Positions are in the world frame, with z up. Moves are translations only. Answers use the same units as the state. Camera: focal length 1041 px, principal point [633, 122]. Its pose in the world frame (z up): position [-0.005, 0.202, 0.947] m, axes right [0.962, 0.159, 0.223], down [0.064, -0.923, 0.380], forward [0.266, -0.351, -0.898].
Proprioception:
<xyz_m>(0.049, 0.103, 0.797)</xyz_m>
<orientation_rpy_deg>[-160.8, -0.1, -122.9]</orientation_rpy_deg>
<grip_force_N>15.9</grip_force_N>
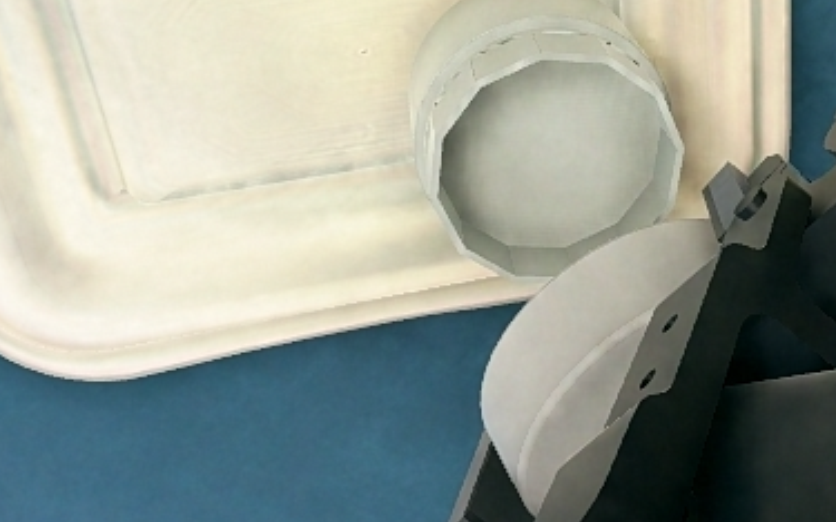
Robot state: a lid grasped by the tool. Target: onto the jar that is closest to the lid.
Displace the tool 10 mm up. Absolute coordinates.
(0.049, 0.103, 0.807)
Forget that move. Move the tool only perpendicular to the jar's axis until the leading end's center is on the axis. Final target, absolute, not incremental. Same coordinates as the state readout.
(0.040, 0.120, 0.797)
